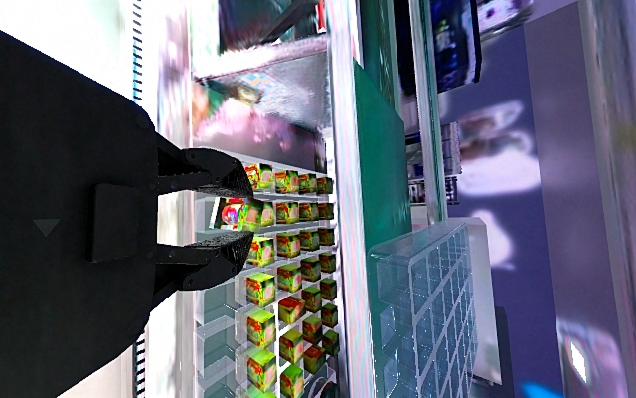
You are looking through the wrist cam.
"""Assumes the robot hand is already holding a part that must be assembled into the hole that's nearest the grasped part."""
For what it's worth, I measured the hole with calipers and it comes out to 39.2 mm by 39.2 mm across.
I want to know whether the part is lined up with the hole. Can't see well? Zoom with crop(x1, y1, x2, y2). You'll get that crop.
crop(180, 160, 280, 260)
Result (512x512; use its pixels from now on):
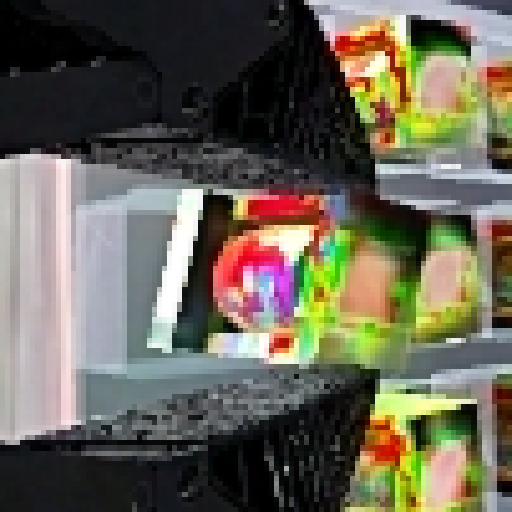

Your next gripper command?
Roll the part 12° counterclockwise, as seen from its rear end. Then guide it straight in.

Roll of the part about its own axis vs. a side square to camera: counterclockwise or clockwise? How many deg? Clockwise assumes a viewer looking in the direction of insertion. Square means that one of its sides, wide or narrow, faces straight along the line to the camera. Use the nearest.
clockwise, 11°

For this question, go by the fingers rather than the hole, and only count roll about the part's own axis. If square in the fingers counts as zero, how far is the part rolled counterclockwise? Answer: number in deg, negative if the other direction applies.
-12

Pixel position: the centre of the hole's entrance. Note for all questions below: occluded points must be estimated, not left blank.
(222, 280)

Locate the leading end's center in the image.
(234, 283)

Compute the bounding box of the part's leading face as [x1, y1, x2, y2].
[149, 209, 307, 350]

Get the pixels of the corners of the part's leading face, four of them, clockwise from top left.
(177, 209), (307, 240), (286, 350), (149, 332)

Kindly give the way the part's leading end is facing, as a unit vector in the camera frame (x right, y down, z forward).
[-0.81, 0.06, 0.58]

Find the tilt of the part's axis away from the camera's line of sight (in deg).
28°

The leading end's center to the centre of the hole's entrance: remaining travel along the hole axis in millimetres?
3 mm

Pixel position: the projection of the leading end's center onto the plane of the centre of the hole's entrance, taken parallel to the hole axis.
(226, 283)
